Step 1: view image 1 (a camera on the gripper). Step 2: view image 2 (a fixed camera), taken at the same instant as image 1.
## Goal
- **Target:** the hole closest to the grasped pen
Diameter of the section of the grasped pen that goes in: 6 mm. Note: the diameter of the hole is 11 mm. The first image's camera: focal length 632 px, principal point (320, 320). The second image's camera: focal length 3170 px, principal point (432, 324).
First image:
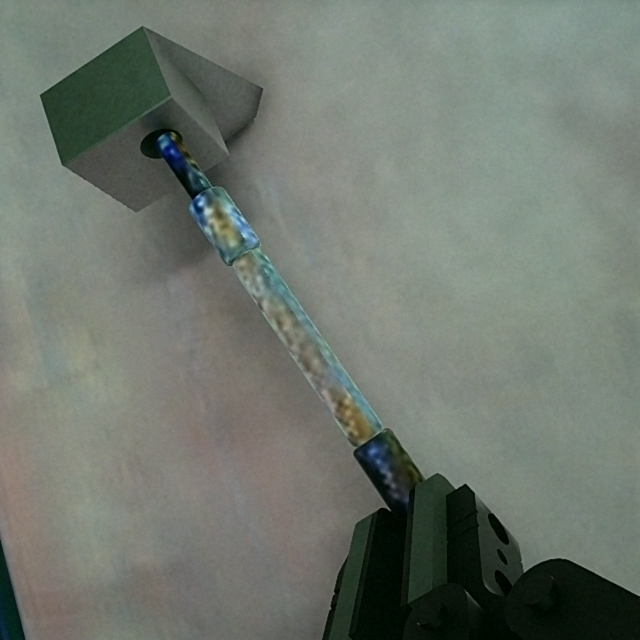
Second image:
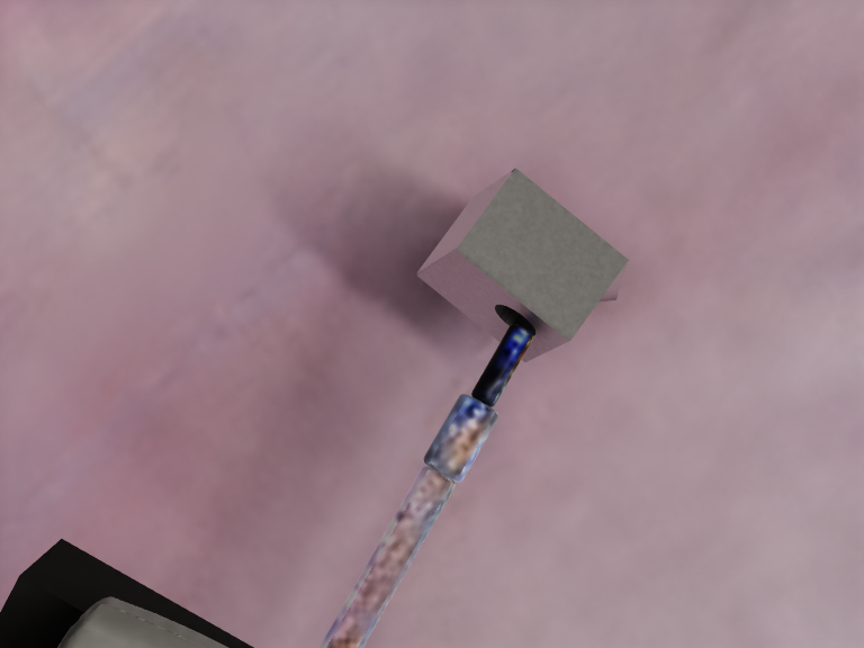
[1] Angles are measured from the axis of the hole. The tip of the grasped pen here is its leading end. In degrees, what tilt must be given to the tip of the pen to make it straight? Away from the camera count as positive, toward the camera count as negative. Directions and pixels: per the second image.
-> +14°
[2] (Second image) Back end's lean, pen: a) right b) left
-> a
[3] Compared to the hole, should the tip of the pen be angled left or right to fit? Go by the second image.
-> Right.
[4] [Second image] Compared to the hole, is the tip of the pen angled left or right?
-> Left.
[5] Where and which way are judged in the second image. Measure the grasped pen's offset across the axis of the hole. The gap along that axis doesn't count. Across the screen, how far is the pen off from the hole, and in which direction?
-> 3 mm to the right
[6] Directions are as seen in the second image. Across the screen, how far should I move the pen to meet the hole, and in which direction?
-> 3 mm to the left
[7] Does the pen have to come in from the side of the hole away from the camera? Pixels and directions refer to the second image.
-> No
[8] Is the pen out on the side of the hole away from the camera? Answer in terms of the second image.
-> No
